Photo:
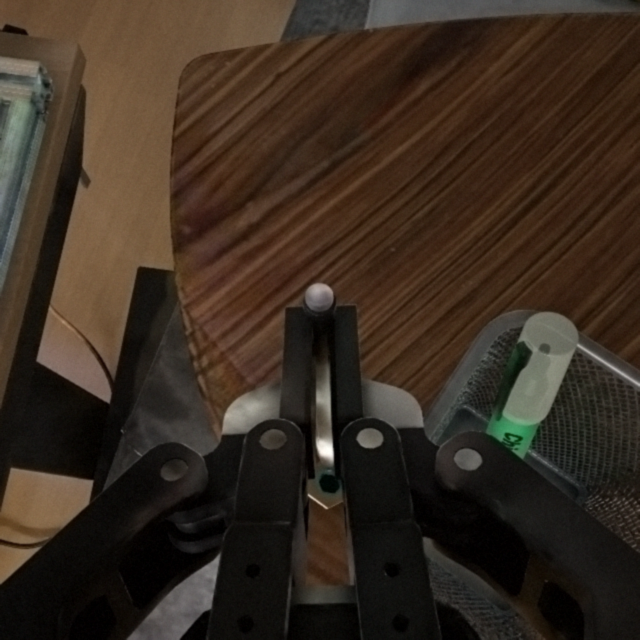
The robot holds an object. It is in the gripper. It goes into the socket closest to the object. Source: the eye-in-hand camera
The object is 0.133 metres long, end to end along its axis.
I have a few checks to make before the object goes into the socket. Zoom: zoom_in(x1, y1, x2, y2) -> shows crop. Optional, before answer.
zoom_in(280, 420, 380, 520)
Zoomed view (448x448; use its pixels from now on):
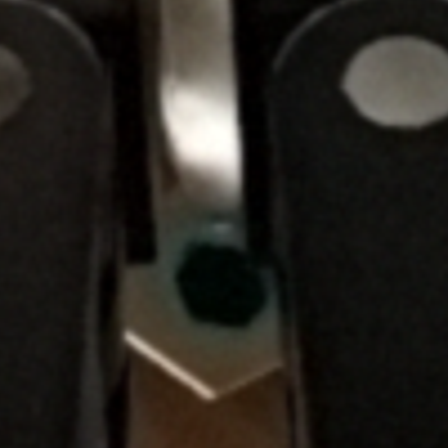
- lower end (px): (220, 216)
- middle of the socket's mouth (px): (225, 275)
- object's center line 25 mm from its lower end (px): (214, 123)
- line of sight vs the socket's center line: 2.5°
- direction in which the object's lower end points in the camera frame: [0.03, 0.48, 0.88]
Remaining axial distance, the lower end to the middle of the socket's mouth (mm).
Can't tell exactly from nearly end-on: about 0 to 5 mm. A look from the side would settle it.
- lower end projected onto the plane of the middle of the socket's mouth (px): (220, 217)
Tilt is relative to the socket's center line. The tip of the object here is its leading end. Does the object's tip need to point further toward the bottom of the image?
No
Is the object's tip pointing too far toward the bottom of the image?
Yes
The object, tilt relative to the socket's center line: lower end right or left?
right
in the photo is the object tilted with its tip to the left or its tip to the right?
right
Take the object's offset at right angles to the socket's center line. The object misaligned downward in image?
No
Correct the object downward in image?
Yes
